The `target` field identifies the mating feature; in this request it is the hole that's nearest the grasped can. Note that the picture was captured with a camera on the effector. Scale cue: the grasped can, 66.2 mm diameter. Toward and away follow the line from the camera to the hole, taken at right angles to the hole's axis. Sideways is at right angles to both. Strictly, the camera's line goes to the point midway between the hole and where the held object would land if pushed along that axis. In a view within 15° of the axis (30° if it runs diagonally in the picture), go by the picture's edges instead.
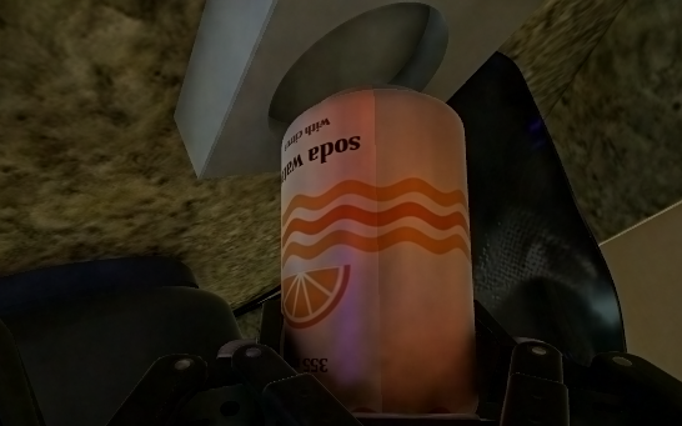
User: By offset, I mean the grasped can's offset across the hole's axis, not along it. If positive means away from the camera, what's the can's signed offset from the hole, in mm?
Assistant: +5 mm
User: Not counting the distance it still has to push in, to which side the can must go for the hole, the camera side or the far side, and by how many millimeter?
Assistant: To the camera side, 5 mm.
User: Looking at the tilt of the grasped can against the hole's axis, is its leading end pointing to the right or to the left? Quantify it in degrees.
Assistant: 22° right
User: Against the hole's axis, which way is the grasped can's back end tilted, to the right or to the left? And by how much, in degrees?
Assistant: 22° left
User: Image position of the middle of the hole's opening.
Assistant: x=356, y=90
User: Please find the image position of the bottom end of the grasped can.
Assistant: x=369, y=120
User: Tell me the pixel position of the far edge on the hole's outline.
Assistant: x=376, y=129
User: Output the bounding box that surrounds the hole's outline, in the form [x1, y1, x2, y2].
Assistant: [268, 2, 448, 151]
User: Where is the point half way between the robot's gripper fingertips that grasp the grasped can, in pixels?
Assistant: x=367, y=317
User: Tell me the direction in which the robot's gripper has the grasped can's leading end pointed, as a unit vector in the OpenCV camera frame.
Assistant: [0.00, -0.99, 0.13]
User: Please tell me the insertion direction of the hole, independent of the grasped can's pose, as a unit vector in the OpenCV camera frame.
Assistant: [-0.38, -0.90, 0.20]
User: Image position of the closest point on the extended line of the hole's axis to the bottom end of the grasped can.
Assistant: x=368, y=113
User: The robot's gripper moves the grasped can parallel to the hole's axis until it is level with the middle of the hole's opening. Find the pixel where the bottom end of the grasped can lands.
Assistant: x=358, y=98
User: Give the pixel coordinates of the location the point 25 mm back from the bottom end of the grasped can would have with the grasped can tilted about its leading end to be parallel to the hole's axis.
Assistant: x=397, y=176
